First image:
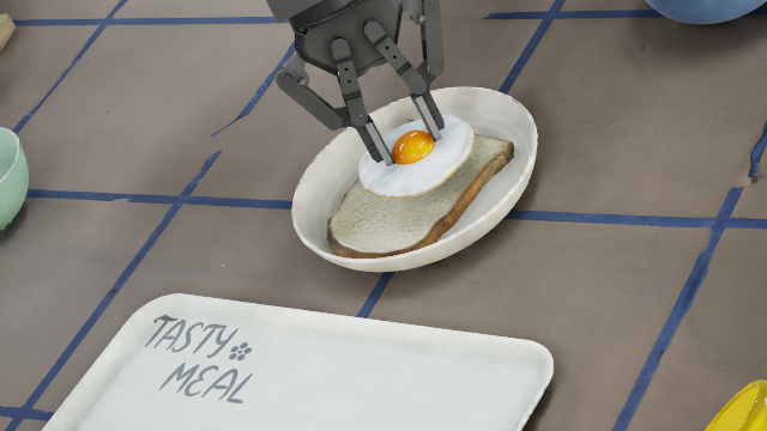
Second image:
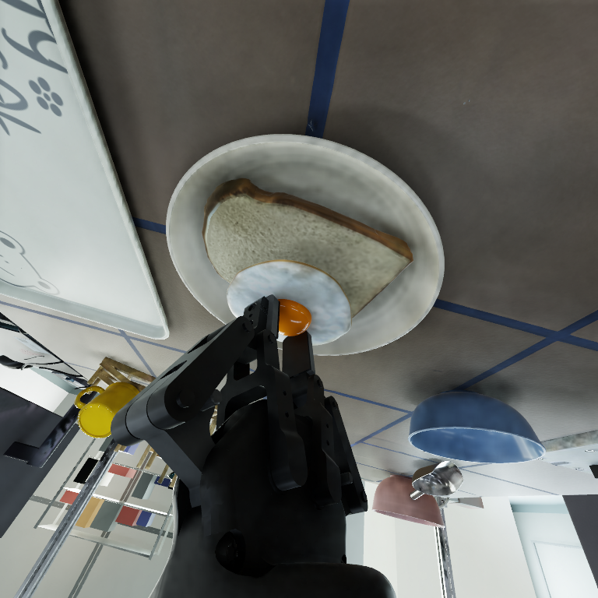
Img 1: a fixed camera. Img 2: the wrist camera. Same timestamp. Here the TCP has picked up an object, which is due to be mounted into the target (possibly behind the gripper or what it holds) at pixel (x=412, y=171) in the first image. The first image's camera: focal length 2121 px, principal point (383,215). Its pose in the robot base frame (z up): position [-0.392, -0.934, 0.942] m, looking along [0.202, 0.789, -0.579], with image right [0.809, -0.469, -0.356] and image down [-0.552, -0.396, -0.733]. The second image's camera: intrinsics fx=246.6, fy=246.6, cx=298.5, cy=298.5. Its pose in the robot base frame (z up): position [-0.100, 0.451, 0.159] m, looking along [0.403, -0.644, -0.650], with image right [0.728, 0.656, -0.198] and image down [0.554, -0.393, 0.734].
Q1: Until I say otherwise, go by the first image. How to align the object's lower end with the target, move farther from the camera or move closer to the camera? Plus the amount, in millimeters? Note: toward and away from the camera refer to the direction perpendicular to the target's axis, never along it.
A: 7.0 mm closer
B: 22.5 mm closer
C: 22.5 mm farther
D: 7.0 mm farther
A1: D
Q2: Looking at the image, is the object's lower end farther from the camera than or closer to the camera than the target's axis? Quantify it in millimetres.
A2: Closer, 7.0 mm
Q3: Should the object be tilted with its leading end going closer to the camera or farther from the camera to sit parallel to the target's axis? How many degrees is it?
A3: Farther, 1 degree
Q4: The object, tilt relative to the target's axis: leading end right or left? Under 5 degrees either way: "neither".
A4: neither
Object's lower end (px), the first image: (418,158)
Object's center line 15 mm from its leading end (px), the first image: (411,143)
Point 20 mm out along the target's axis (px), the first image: (402,151)
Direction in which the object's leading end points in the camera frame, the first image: [0.37, 0.74, 0.56]
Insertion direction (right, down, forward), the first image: [0.36, 0.73, 0.58]
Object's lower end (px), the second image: (289,308)
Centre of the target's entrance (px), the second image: (295,286)
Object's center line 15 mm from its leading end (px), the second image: (285,323)
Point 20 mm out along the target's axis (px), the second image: (289,306)
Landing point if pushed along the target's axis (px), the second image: (293,295)
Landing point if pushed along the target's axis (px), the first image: (424,171)
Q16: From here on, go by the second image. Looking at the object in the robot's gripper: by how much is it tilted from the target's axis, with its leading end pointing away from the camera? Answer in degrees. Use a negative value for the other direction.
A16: 1
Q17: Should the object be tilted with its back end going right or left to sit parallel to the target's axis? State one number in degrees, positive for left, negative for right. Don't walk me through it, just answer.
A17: 0
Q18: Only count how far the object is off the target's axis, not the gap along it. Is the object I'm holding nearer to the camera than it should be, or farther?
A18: It's farther than it should be.
